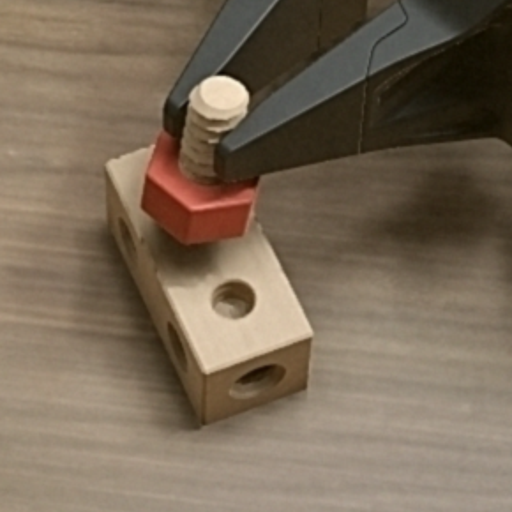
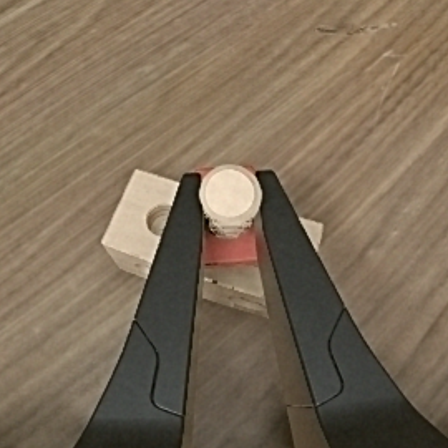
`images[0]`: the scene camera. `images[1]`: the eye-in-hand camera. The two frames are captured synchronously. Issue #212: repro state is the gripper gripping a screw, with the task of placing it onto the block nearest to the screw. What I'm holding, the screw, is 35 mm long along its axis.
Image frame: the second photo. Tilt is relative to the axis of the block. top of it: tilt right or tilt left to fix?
left
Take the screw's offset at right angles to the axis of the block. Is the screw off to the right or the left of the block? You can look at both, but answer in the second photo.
It's off to the right.
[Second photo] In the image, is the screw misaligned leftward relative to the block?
No
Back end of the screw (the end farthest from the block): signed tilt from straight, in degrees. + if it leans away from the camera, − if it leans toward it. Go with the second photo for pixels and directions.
-12°
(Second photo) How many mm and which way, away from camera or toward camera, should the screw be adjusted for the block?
1.4 mm away from the camera.
